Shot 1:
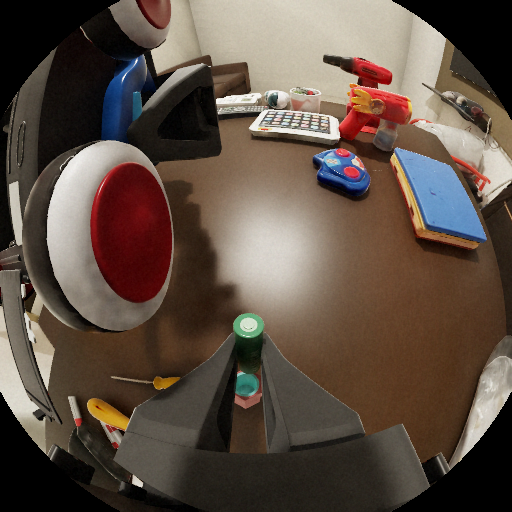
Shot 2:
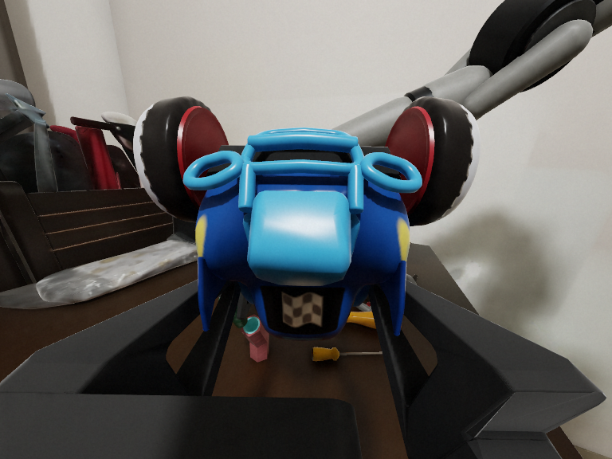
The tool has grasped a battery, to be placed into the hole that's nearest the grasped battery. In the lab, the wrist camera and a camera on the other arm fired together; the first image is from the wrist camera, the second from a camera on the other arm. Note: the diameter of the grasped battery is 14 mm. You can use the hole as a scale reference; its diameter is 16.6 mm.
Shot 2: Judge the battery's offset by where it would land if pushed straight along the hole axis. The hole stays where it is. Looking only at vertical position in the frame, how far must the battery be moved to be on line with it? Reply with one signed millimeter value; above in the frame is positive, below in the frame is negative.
+6 mm
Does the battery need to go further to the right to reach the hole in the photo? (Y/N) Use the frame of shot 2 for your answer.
Y
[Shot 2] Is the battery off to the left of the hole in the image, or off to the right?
It's off to the left.
